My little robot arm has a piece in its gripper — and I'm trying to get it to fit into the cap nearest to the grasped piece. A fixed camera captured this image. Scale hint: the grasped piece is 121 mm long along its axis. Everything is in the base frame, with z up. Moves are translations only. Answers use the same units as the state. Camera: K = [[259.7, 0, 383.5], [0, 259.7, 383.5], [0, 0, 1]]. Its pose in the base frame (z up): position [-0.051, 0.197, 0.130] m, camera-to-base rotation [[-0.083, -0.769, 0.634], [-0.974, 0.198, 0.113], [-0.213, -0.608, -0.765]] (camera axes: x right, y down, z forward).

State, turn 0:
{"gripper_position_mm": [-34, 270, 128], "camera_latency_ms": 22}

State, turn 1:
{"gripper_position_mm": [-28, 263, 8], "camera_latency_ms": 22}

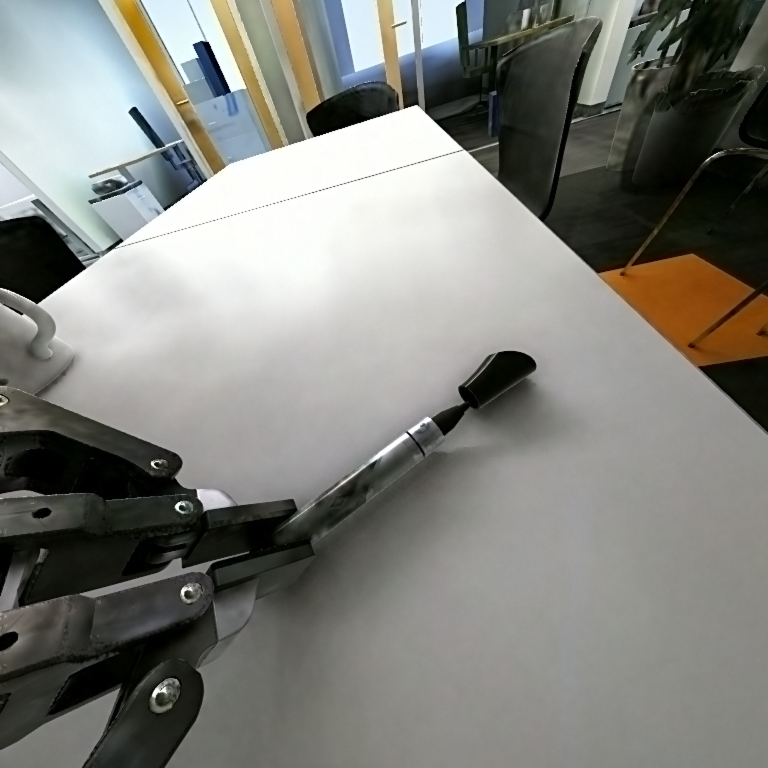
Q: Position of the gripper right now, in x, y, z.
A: [-28, 263, 8]
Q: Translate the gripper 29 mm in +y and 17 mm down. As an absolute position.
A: [-28, 292, -9]
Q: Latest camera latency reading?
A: 22 ms
